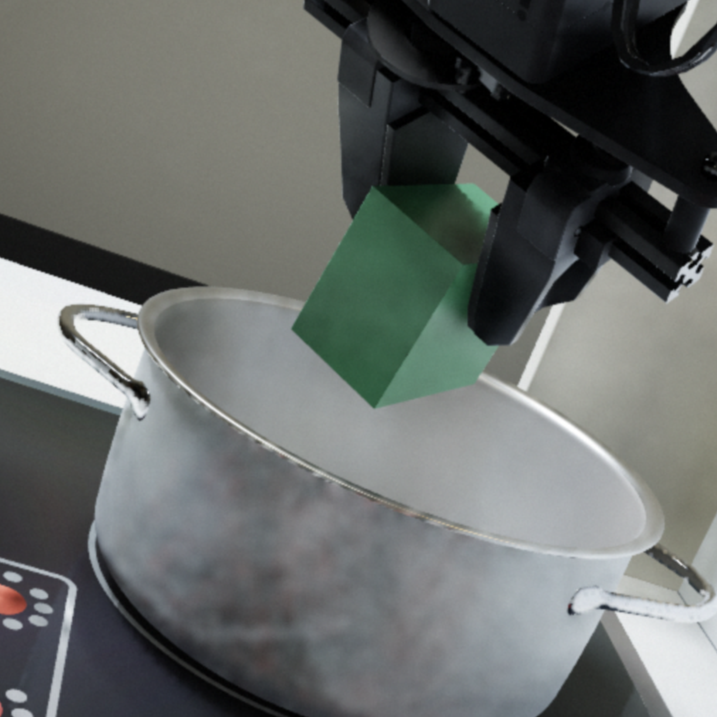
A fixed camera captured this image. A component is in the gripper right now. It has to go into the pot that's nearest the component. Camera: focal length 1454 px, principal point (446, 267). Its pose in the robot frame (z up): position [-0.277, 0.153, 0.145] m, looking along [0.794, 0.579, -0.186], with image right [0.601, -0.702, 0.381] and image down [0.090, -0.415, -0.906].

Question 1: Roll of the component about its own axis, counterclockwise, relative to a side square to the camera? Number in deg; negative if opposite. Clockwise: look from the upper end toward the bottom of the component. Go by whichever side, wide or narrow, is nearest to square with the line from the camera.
-25
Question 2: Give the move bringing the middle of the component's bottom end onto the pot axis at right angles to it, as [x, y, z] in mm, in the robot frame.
[6.1, -5.9, 0.0]
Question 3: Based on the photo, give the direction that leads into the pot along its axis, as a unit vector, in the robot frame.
[0.00, 0.00, -1.00]
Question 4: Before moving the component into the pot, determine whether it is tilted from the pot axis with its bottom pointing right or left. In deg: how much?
left, 8 deg
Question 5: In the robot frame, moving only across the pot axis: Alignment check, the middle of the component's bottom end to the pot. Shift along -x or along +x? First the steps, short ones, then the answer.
Move right ≈ 8.4 mm, along [0.59, -0.81, 0.00]
Move to the far side ≈ 1.5 mm, along [0.81, 0.59, 0.00]
x: 8.4 × 0.59 + 1.5 × 0.81 = 6.2 mm
=> +x
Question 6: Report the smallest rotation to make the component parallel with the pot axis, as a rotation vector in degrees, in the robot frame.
[-13, 4, 0]
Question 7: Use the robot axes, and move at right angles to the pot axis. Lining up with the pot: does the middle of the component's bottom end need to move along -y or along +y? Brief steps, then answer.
Move right ≈ 8.4 mm, along [0.59, -0.81, 0.00]
Move to the far side ≈ 1.5 mm, along [0.81, 0.59, 0.00]
y: 8.4 × -0.81 + 1.5 × 0.59 = -5.9 mm
=> -y
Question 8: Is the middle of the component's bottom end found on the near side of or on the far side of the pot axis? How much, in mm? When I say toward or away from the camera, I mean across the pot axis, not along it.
near side, 1.5 mm
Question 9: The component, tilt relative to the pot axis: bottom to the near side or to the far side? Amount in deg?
far side, 11 deg
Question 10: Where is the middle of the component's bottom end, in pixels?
(385, 357)
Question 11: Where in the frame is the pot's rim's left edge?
(163, 303)
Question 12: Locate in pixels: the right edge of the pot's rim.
(651, 508)
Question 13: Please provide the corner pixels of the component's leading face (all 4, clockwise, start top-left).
(290, 328), (395, 312), (474, 384), (374, 409)
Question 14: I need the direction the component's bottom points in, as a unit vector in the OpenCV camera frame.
[-0.49, 0.79, 0.37]
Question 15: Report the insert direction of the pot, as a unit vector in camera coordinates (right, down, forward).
[-0.38, 0.91, 0.19]
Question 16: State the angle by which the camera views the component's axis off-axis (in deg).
64 deg
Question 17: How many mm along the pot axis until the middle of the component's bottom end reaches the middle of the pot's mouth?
8.5 mm
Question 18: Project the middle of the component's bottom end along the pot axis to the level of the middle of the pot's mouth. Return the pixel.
(370, 392)
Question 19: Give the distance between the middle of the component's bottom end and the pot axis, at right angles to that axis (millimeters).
8.5 mm
